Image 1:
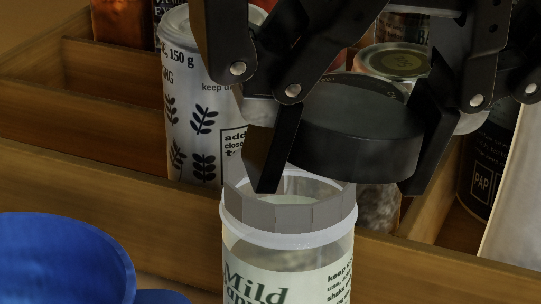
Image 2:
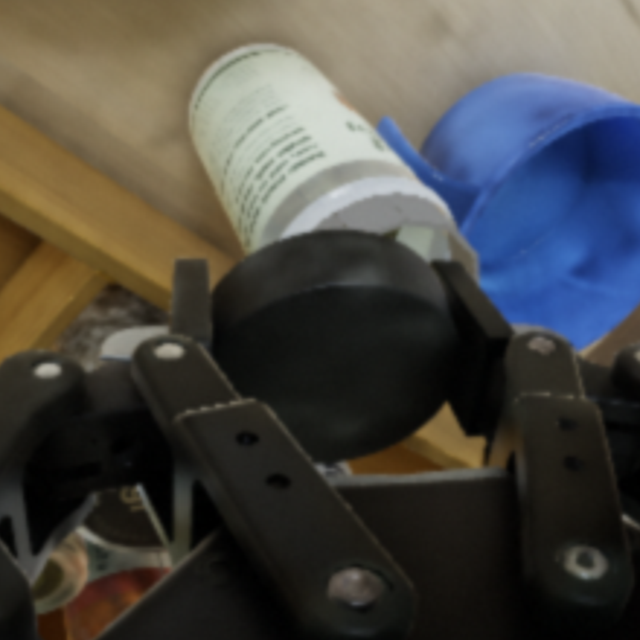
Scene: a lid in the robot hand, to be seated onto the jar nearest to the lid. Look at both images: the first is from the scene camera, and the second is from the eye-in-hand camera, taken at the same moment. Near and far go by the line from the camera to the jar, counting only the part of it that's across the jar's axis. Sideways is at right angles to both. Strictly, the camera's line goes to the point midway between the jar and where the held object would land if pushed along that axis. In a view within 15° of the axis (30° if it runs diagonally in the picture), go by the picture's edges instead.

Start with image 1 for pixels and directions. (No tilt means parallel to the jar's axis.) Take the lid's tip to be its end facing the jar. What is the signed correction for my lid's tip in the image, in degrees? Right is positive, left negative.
9.2°
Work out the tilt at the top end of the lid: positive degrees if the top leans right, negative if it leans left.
+9.2°
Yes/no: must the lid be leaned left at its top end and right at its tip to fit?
yes
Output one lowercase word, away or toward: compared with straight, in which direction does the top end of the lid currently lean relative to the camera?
away
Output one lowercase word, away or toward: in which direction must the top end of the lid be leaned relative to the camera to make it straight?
toward
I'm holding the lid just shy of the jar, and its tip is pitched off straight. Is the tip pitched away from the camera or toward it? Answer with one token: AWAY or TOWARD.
TOWARD
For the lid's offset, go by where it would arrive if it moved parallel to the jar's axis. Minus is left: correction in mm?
-17.1 mm
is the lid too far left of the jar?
no
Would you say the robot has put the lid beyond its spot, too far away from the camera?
Yes
